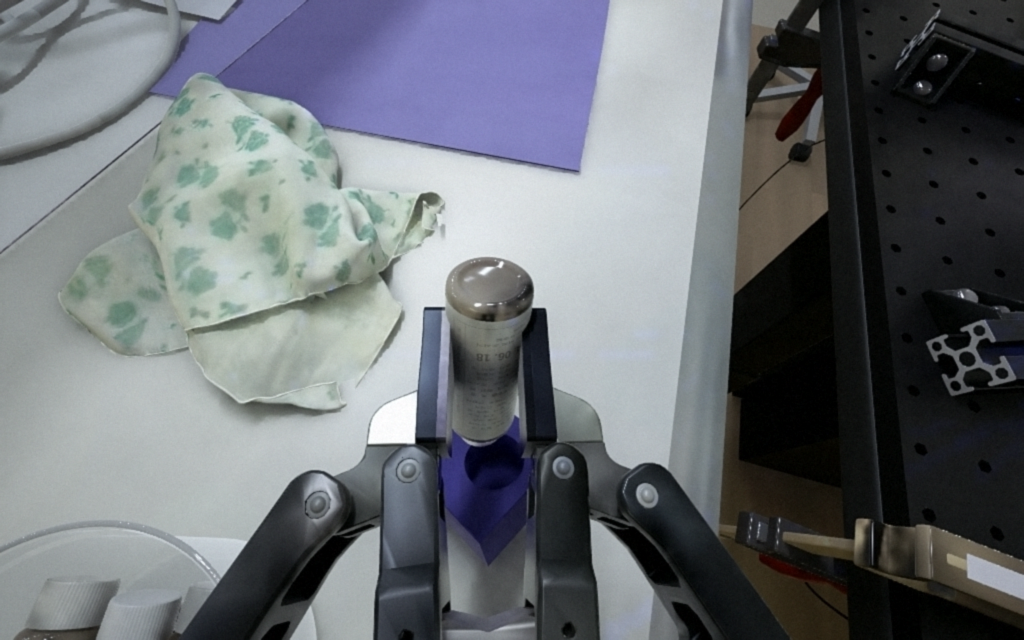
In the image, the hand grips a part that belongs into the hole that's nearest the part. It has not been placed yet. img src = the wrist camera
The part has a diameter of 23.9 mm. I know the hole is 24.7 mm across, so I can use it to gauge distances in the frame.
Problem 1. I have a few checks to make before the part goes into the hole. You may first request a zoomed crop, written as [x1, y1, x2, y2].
[280, 200, 600, 520]
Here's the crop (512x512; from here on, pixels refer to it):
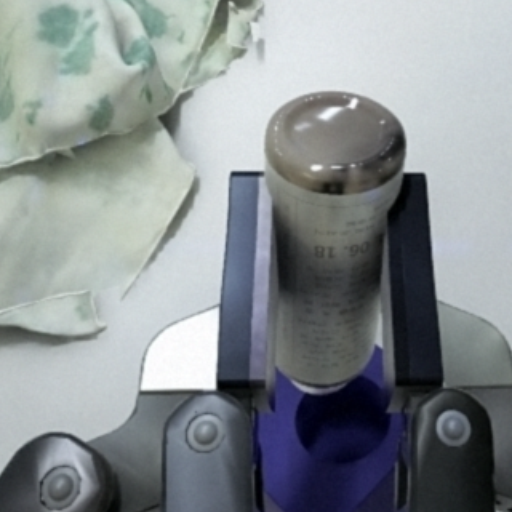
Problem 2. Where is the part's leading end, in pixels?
[320, 363]
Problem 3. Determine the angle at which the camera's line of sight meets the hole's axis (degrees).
29°
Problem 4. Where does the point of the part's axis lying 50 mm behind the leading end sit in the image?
[331, 213]
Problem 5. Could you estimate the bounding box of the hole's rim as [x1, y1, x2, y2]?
[294, 373, 390, 463]
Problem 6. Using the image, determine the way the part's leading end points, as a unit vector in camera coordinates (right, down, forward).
[-0.09, 0.72, 0.69]
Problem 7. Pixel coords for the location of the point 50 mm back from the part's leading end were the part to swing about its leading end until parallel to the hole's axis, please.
[283, 215]
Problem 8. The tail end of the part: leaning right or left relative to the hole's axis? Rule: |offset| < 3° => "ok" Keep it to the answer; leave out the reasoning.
Right
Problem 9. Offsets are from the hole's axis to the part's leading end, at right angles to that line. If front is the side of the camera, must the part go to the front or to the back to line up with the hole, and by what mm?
To the front, 2 mm.
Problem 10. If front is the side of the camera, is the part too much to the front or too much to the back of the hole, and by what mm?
Too much to the back, 2 mm.
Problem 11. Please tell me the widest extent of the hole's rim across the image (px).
98 px
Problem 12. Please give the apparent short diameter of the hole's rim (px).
88 px
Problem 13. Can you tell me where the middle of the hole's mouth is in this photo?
[342, 416]
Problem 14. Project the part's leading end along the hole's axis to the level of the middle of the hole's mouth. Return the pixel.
[332, 413]
